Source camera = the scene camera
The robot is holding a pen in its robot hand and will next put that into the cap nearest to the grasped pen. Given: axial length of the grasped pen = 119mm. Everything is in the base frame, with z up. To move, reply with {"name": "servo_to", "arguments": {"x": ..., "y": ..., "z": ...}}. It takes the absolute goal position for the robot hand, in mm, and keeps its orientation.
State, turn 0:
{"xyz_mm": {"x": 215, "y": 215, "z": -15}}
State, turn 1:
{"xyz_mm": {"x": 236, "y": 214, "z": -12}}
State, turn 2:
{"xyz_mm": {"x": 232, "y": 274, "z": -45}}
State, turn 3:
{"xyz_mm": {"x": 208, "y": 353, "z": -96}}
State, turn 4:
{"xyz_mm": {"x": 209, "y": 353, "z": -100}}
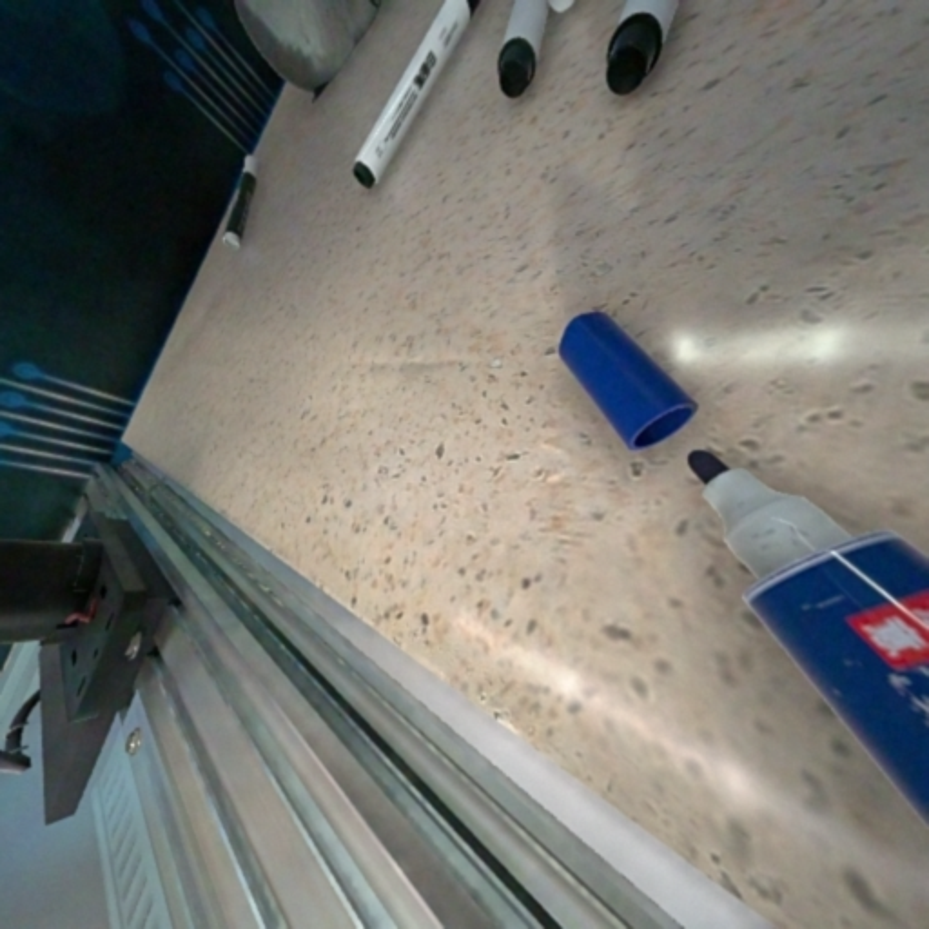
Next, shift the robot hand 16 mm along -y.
{"name": "servo_to", "arguments": {"x": 209, "y": 337, "z": -100}}
